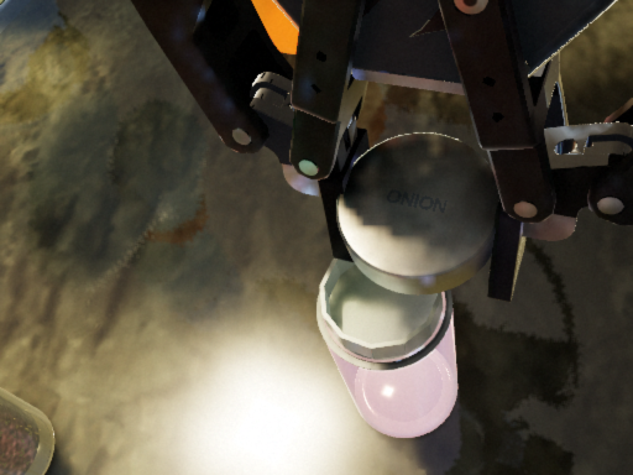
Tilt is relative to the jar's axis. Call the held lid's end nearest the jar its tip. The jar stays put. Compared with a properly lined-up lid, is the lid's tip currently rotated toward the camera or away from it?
The tip is rotated 6° away from the camera.

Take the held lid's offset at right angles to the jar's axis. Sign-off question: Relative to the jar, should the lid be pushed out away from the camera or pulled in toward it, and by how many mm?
In toward the camera, 7 mm

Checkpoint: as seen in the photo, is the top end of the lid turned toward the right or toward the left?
left

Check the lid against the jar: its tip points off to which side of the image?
Right

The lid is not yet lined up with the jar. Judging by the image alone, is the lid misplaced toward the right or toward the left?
Toward the right
